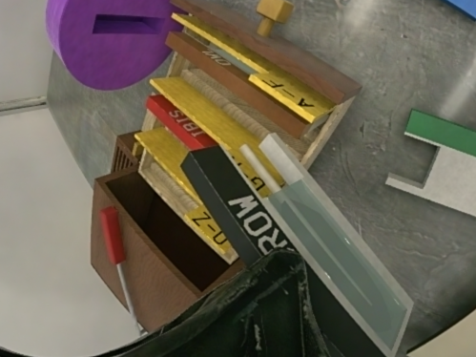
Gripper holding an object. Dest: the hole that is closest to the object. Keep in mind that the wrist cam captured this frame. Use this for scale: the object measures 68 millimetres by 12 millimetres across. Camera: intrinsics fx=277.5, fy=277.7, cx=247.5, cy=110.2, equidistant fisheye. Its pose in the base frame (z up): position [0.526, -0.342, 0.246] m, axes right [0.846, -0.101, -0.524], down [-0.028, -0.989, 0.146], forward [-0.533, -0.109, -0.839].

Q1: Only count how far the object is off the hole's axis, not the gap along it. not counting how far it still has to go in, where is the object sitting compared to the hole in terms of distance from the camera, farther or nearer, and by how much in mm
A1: nearer, 11.2 mm
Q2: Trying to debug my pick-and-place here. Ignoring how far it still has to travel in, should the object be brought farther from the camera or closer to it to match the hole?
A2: Farther
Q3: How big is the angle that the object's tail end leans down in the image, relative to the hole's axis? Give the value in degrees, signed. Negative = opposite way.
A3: 13.4
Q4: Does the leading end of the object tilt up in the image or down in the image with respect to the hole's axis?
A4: Up
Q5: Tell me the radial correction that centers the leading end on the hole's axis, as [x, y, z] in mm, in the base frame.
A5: [7.4, 10.5, -20.1]
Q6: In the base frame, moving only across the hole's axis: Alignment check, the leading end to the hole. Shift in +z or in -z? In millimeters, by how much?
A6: -z, 20.1 mm
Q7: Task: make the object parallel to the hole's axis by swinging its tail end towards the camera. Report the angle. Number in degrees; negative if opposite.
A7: -2.8
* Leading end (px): [233, 147]
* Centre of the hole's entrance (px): [131, 24]
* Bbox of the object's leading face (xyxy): [179, 132, 275, 166]
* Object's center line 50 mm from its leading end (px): [290, 222]
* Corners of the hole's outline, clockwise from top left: [96, 14], [165, 18], [160, 34], [91, 34]
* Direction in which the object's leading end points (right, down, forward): [-0.57, -0.70, 0.42]
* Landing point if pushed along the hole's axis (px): [107, 38]
